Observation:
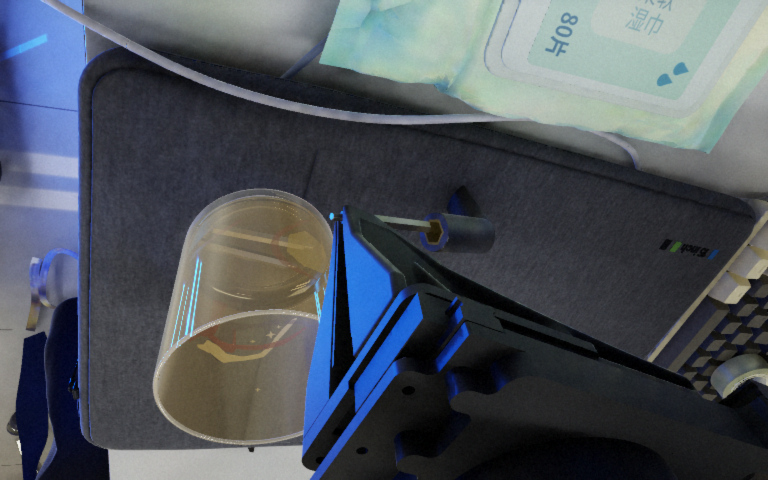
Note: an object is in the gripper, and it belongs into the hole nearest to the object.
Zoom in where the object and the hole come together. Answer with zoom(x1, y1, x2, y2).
zoom(380, 180, 480, 280)
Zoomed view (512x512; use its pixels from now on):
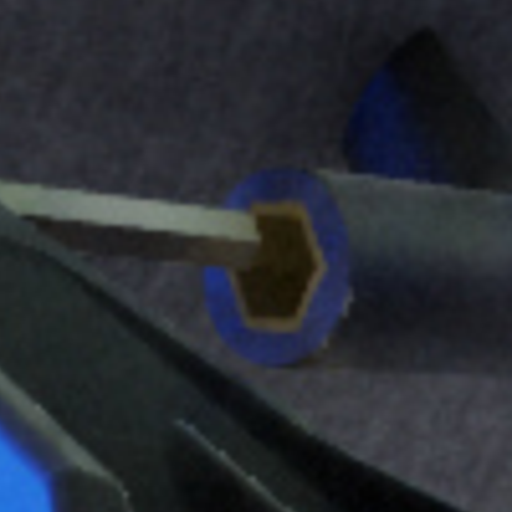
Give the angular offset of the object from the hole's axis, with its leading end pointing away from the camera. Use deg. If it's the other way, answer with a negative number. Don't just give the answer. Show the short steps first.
Leading end at (238, 241)
20 mm back along its center line: (62, 221)
If it were straight, that would be at (63, 224)
The difference has a component of 1.5 px farther from the camera
At about 8.46 px/mm, that's 1.5 / 8.46 = 0.2 mm
Its tail end leans asin(0.2 / 20) = 1° that way, so its leading end points closer to the camera
Final answer: -1
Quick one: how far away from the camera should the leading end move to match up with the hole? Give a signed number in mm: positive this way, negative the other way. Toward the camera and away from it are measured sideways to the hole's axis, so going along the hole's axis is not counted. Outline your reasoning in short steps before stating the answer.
Leading end at (238, 241), hole at (274, 266)
Gap along the axis ≈ 3.0 mm
Pushed straight in, it lands at (263, 243)
Its miss has a component of 13.2 px farther from the camera
Scale that way ≈ 8.63 px/mm
Offset = 13.2 / 8.63 = 1.5 mm
Final answer: -1.5
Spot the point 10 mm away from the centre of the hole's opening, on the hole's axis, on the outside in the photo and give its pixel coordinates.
(191, 259)
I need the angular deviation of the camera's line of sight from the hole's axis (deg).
43
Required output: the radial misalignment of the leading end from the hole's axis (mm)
2.4
